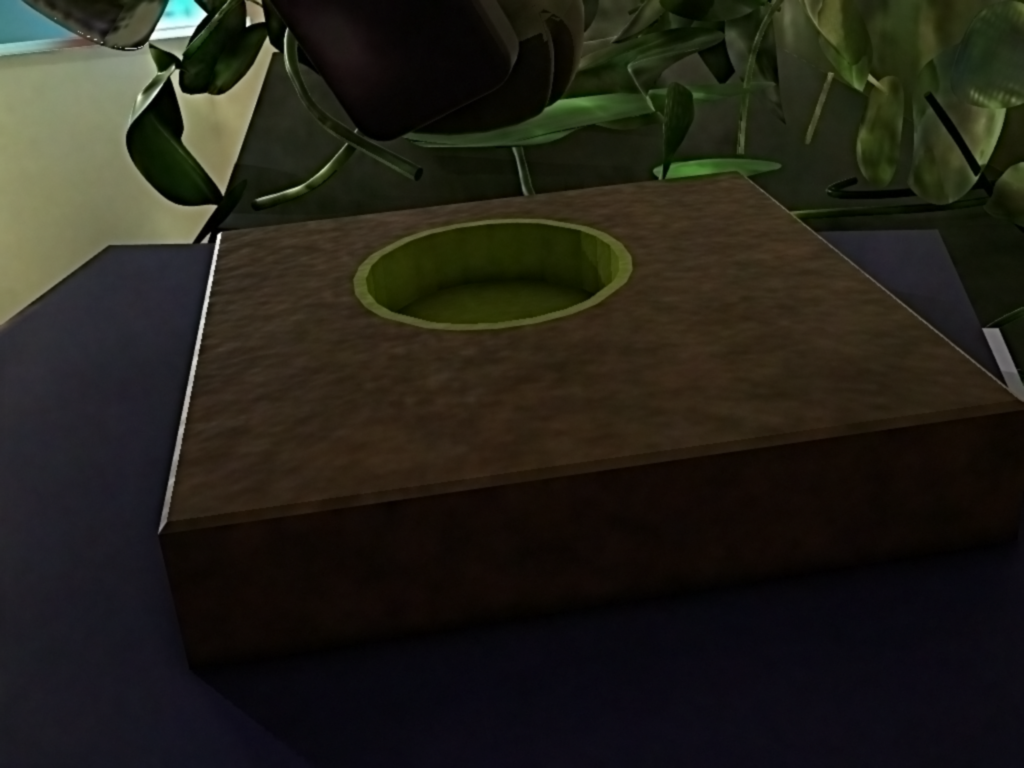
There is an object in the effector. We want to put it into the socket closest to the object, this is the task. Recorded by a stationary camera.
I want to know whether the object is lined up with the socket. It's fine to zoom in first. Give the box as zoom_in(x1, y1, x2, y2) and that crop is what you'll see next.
zoom_in(210, 0, 780, 570)
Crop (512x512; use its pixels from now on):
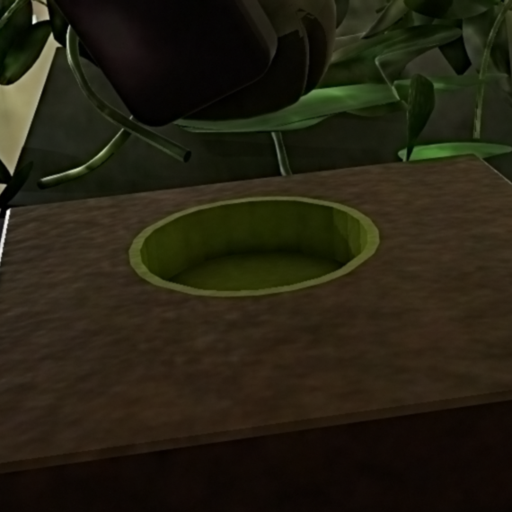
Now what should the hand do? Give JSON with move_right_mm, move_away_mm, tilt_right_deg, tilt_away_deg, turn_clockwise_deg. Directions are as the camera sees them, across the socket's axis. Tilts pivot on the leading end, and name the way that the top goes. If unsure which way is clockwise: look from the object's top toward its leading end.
{"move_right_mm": 3.5, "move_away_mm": -3.5, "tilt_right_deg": -4, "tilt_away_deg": 13, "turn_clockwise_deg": 0}
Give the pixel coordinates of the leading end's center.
(216, 75)
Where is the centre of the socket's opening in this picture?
(253, 240)
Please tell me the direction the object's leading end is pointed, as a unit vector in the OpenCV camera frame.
[-0.01, 0.78, 0.62]
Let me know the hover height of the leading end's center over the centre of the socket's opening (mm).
27
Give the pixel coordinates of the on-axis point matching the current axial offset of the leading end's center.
(239, 77)
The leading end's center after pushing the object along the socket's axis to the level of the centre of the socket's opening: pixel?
(231, 235)
